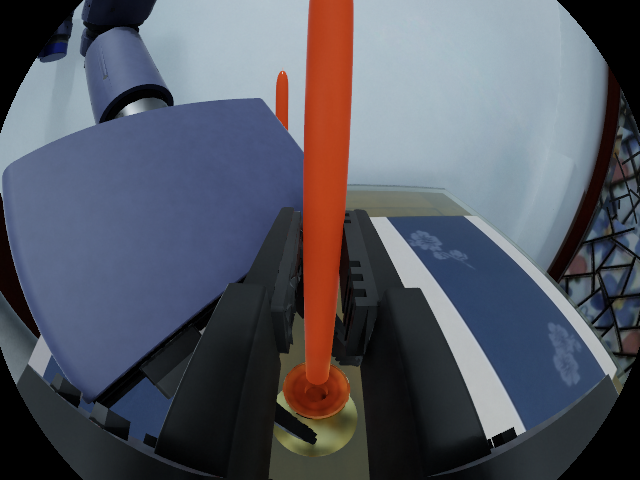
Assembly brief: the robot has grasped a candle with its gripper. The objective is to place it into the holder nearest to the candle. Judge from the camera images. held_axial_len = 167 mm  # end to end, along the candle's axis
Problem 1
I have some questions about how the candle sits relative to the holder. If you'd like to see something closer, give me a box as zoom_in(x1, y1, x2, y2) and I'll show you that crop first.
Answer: zoom_in(260, 310, 370, 420)
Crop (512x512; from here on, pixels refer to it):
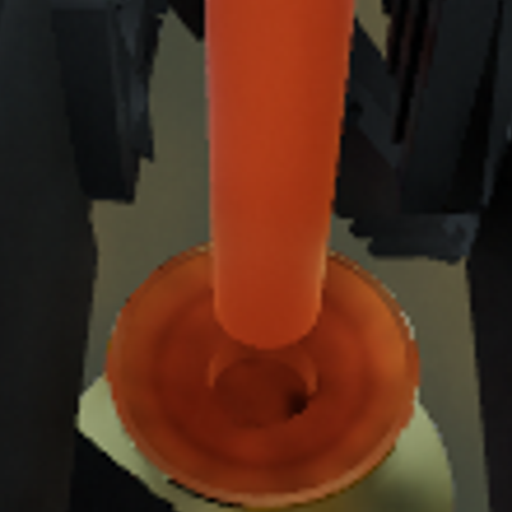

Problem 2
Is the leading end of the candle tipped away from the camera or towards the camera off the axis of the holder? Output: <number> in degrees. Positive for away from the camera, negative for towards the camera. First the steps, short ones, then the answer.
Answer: If it were straight, the candle would be seen about 23° from end-on
It's seen about 27° from end-on
Its top leans 27 - 23 = 4° away from the camera, so its leading end points towards the camera
Answer: -4

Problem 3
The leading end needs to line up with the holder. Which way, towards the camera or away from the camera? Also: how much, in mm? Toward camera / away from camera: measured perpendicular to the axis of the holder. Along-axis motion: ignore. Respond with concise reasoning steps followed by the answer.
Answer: Leading end at (266, 307), holder at (263, 363)
Gap along the axis ≈ 3.7 mm
Pushed straight in, it lands at (265, 319)
Its miss has a component of 44.8 px away from the camera
Scale that way ≈ 7.81 px/mm
Offset = 44.8 / 7.81 = 5.7 mm
Answer: Towards, 5.7 mm
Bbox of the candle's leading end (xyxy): [214, 263, 318, 352]
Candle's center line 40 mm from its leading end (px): (275, 95)
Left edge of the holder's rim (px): (125, 348)
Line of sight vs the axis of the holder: 20°
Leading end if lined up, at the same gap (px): (264, 352)
